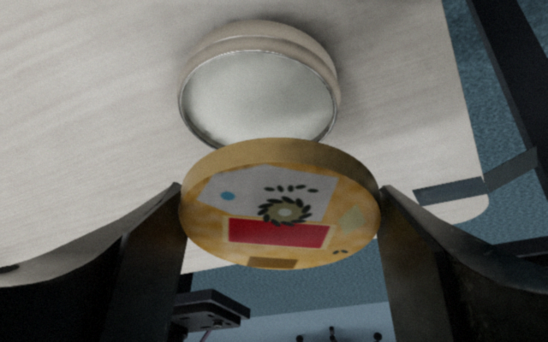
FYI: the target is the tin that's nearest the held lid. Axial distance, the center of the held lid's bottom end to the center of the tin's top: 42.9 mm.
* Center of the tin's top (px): (257,114)
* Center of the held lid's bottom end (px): (279,204)
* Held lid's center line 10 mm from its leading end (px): (279,228)
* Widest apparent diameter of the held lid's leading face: 198 px
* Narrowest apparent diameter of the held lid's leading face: 113 px
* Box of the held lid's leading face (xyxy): [181, 136, 379, 250]
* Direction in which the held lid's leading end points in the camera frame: [0.03, -0.78, 0.63]
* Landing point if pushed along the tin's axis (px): (283,115)
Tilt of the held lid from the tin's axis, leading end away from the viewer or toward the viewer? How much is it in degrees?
Away, 4°
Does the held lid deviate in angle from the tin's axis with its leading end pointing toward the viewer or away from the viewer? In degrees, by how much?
Away, 4°
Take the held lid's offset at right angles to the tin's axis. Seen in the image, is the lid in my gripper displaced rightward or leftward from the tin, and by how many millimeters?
Rightward, 10.6 mm
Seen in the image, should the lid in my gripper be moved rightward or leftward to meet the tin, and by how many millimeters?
Leftward, 10.6 mm
